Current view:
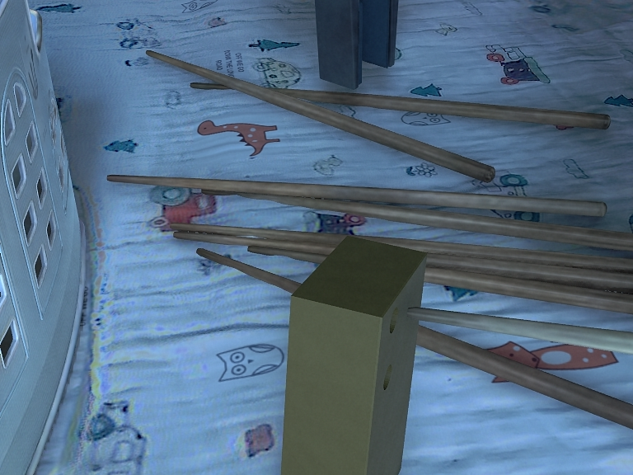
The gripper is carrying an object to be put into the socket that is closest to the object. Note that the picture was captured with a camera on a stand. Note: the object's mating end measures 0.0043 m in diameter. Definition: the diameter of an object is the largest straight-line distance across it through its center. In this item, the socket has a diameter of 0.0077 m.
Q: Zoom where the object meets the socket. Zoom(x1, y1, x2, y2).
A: zoom(350, 240, 480, 370)
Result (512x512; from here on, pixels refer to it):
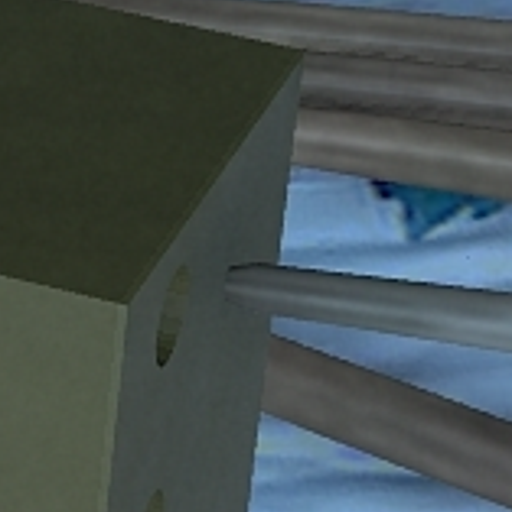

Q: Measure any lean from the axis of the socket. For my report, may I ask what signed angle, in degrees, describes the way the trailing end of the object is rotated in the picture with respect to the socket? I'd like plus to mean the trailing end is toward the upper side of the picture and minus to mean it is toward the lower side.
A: +5°

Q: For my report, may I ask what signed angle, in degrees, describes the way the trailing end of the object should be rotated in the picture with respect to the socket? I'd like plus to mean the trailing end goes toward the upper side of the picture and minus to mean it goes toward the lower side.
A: -5°

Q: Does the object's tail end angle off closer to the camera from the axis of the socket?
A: yes

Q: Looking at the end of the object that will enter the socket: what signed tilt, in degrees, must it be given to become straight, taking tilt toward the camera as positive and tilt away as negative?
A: 5°

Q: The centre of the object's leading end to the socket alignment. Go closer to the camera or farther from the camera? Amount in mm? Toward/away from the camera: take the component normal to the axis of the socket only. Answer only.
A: 1 mm closer
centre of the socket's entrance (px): (172, 315)
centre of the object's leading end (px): (229, 283)
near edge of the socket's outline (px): (161, 313)
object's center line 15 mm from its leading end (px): (433, 312)
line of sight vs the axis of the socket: 78°
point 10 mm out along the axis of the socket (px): (307, 347)
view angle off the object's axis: 73°
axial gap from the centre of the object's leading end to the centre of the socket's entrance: 3 mm
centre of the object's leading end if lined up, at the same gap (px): (216, 326)
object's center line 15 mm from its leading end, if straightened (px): (433, 332)
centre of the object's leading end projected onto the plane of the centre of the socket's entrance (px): (185, 273)
